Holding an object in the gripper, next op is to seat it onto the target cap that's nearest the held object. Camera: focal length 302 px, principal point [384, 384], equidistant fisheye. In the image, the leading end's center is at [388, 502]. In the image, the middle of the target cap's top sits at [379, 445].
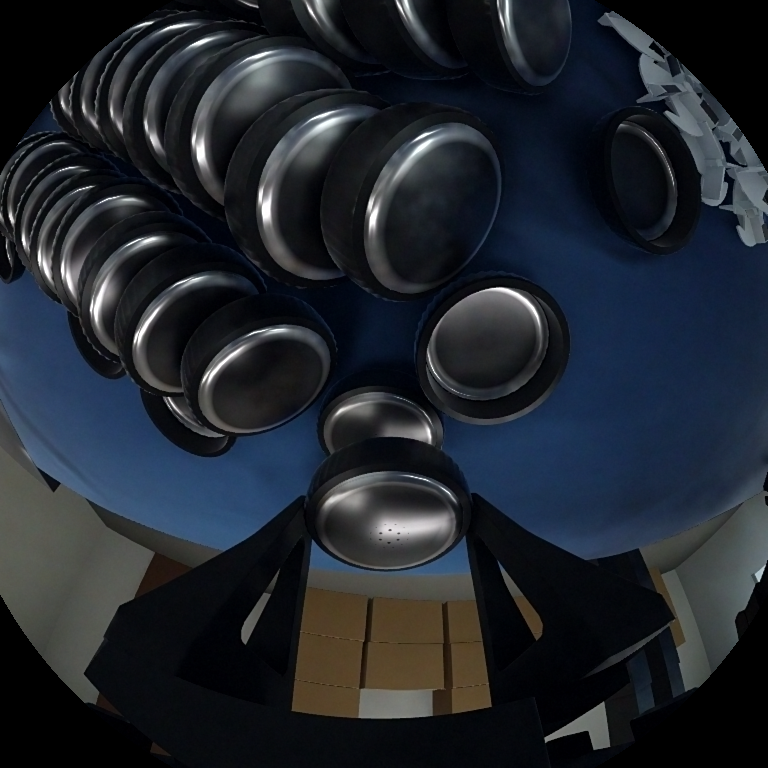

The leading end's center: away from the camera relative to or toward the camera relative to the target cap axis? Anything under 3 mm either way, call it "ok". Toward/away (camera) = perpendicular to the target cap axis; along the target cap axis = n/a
ok
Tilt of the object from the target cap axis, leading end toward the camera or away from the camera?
Away
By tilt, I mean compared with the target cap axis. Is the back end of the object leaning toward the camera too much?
Yes
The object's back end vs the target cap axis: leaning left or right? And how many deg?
Right, 3°
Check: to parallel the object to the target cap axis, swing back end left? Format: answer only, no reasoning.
Yes
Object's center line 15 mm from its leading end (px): [389, 533]
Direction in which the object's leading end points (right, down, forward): [-0.02, -0.37, 0.93]
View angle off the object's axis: 44°
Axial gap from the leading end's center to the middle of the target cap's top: 27.7 mm
